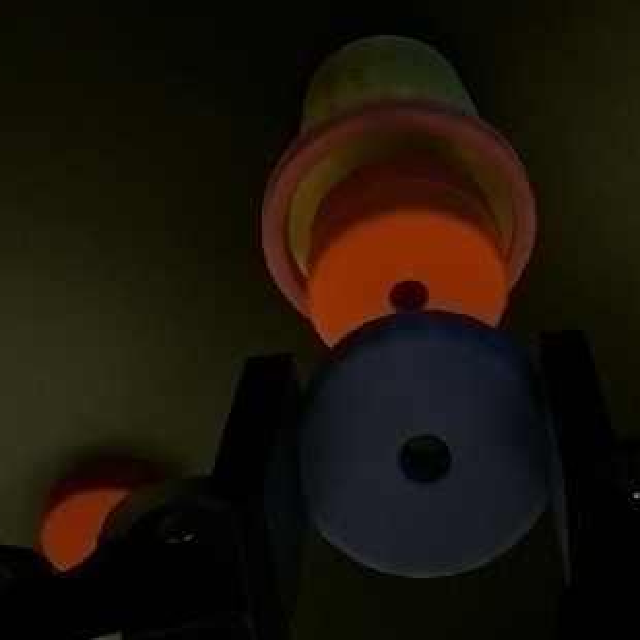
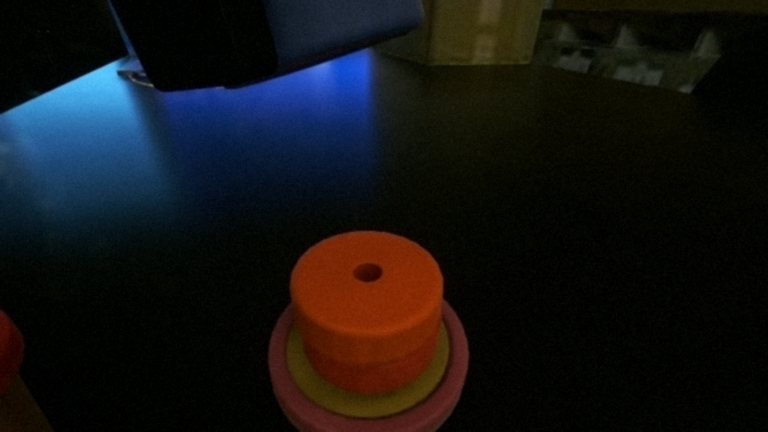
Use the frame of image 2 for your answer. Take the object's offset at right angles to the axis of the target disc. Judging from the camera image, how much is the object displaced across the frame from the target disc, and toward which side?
7.9 mm toward the left
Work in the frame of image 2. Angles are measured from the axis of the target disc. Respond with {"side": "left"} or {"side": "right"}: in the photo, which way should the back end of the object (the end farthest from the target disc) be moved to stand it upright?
{"side": "right"}
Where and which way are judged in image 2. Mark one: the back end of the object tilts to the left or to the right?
left
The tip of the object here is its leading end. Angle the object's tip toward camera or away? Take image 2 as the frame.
away
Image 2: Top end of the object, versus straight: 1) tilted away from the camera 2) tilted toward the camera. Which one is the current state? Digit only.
1
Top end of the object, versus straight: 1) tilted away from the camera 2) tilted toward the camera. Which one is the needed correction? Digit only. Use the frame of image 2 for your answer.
2
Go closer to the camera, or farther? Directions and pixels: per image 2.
Closer.
